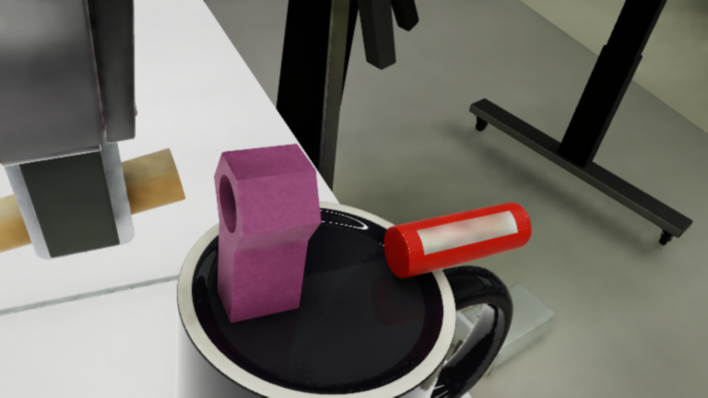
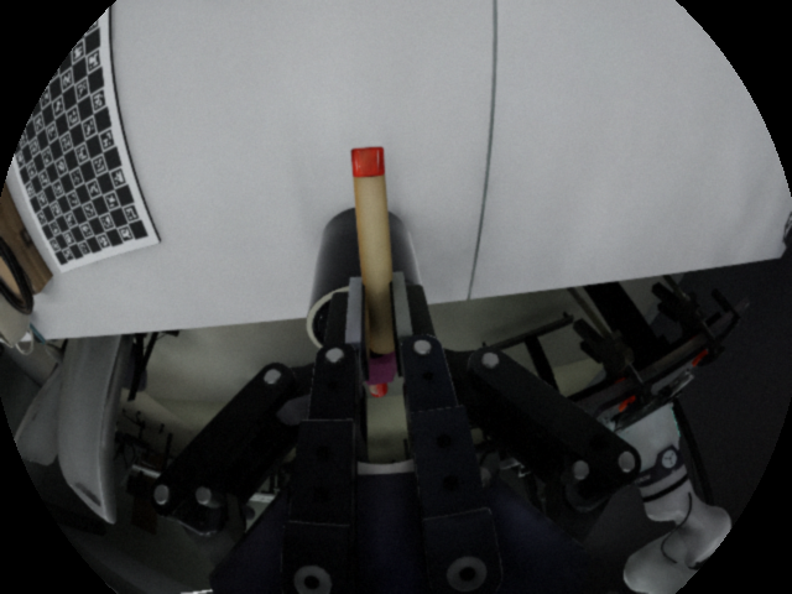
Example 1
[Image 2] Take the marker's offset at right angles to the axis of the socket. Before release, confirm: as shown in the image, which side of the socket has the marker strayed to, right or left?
Right
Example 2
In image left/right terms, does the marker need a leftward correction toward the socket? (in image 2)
Yes
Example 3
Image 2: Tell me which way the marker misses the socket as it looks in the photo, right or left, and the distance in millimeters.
Right, 4.7 millimeters
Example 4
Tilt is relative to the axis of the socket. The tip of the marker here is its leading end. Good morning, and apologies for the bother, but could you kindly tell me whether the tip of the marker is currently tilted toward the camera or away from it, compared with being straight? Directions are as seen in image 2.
Toward
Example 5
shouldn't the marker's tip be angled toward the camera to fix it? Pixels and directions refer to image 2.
no
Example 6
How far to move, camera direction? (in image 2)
7.8 mm away from the camera.
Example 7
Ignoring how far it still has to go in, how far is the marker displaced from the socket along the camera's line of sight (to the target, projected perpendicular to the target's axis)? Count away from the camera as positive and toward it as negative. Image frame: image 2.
-7.8 mm
